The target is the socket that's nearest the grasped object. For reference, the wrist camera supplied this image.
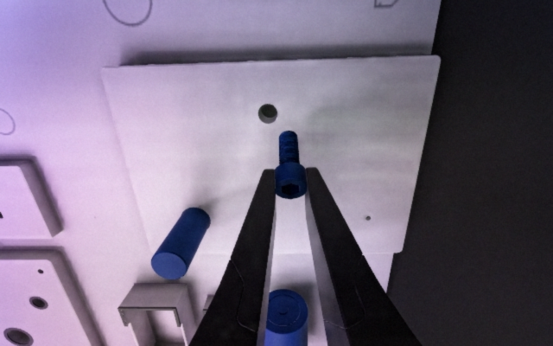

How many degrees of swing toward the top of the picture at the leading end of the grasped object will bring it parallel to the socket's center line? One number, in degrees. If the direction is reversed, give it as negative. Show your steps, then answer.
Leading end at (288, 136)
20 mm back along its center line: (289, 172)
If it were straight, that would be at (288, 151)
The difference has a component of 22.9 px toward the bottom of the picture
At about 2.51 px/mm, that's 22.9 / 2.51 = 9.1 mm
Its rear end leans asin(9.1 / 20) = 27° that way, so its leading end points toward the top of the picture
=> -27
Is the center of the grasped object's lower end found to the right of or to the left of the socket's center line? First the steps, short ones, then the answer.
Leading end at (288, 136), socket at (267, 113)
Gap along the axis ≈ 12.3 mm
Pushed straight in, it lands at (287, 130)
Its miss has a component of 19.9 px right
Scale that way ≈ 2.11 px/mm
Offset = 19.9 / 2.11 = 9.4 mm
=> right
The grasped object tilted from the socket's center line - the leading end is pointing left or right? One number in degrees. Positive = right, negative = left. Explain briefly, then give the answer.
Leading end at (288, 136)
20 mm back along its center line: (289, 172)
If it were straight, that would be at (288, 151)
The difference has a component of 1.8 px right
At about 2.68 px/mm, that's 1.8 / 2.68 = 0.7 mm
Its rear end leans asin(0.7 / 20) = 2° that way, so its leading end points left
=> -2
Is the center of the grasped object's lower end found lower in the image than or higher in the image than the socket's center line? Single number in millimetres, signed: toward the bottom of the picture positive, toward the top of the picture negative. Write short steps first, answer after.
Leading end at (288, 136), socket at (267, 113)
Gap along the axis ≈ 12.3 mm
Pushed straight in, it lands at (287, 130)
Its miss has a component of 16.3 px toward the bottom of the picture
Scale that way ≈ 2.11 px/mm
Offset = 16.3 / 2.11 = 7.7 mm
=> 7.7
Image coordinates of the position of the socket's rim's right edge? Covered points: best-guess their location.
(277, 113)
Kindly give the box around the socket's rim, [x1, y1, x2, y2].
[258, 104, 277, 123]
